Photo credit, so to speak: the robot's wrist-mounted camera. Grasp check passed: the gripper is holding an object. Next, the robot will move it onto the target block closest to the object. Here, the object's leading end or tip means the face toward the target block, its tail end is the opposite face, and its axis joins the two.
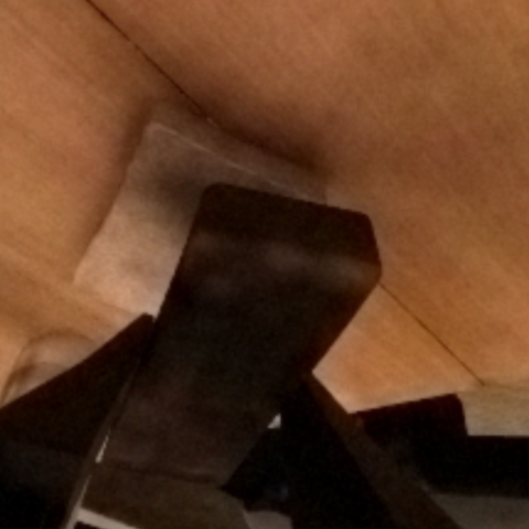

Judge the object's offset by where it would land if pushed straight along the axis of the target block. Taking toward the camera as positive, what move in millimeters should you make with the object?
-6 mm
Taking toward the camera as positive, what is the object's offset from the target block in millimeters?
6 mm
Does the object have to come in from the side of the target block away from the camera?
No
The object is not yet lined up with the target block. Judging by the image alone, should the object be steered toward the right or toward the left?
Toward the left
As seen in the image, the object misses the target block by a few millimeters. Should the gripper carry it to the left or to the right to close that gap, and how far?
To the left, 23 mm
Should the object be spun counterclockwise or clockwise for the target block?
Clockwise
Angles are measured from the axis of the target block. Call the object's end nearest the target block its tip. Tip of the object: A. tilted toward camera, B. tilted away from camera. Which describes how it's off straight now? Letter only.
B
